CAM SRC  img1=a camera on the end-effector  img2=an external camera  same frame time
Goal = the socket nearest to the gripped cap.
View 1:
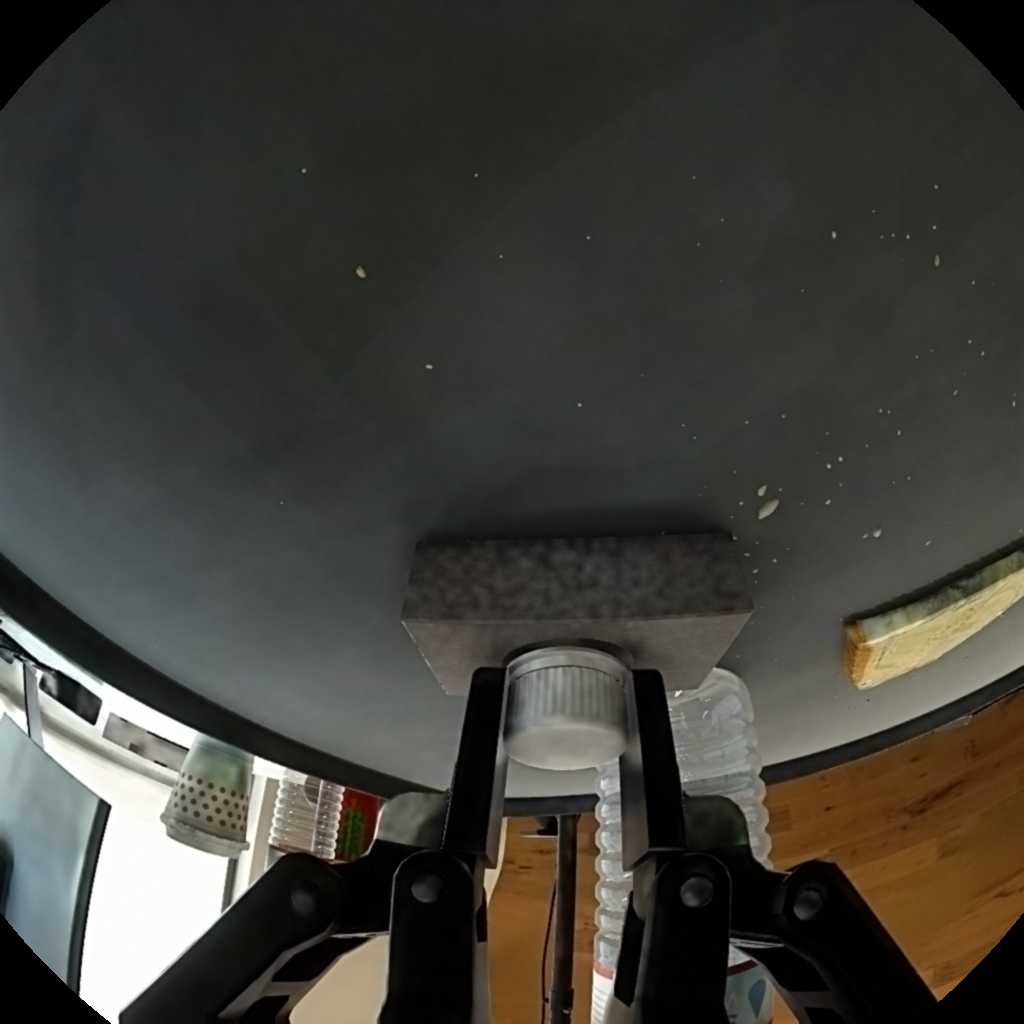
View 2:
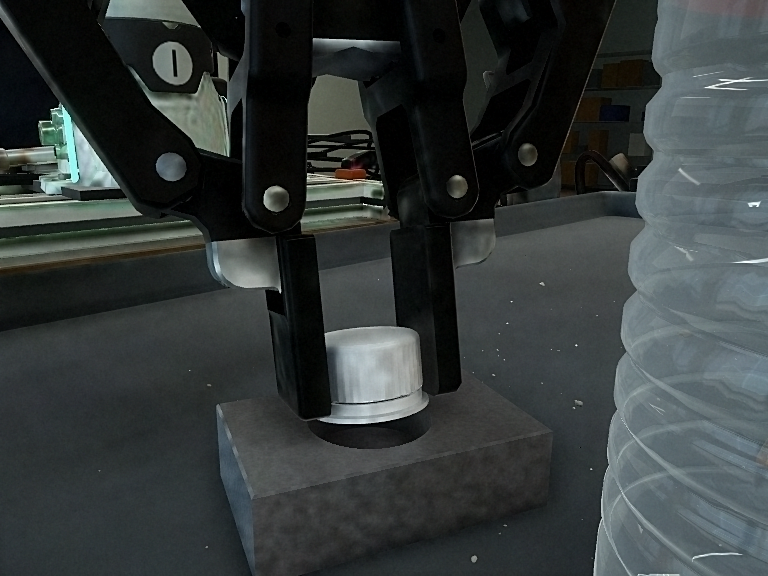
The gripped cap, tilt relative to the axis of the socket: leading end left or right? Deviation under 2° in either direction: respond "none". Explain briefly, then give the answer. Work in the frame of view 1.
Leading end at (565, 680)
10 mm back along its center line: (564, 721)
If it were straight, that would be at (565, 724)
The difference has a component of 0.7 px left
At about 4.92 px/mm, that's 0.7 / 4.92 = 0.1 mm
Its rear end leans asin(0.1 / 10) = 1° that way, so its leading end points right
Answer: none

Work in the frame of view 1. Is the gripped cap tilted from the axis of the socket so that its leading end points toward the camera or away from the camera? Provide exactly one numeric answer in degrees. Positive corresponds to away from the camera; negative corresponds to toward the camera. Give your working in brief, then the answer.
If it were straight, the gripped cap would be seen about 69° from end-on
It's seen about 59° from end-on
Its rear end leans 69 - 59 = 10° toward the camera, so its leading end points away from the camera
Answer: 10

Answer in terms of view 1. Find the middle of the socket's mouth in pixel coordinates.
(567, 667)

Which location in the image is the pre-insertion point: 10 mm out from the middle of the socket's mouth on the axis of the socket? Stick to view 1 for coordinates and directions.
(568, 710)

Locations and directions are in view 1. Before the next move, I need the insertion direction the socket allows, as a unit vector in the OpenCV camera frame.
[0.04, -0.74, 0.67]

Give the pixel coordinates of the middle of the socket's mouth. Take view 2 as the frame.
(369, 417)

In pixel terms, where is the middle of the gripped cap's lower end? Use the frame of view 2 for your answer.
(368, 406)

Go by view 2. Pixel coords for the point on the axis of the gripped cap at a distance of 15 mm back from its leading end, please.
(363, 341)

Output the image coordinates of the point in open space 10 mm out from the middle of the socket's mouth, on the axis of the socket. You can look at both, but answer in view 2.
(369, 376)

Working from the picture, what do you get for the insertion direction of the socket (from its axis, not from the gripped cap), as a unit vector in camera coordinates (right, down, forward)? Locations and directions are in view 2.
[-0.01, 0.97, 0.25]

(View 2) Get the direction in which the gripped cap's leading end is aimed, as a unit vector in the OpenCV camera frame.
[0.08, 0.99, 0.09]

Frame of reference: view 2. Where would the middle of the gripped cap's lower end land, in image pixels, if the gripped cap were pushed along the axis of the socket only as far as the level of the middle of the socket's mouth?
(368, 418)

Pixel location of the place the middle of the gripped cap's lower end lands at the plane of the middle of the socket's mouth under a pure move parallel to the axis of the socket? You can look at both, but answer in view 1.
(565, 668)

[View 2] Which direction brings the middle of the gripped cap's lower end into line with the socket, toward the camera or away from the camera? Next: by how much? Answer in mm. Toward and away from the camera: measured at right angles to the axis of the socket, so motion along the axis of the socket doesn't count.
away, 0.7 mm

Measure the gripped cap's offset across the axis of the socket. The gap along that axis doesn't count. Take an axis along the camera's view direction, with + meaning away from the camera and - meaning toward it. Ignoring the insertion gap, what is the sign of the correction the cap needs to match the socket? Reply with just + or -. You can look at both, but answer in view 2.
+
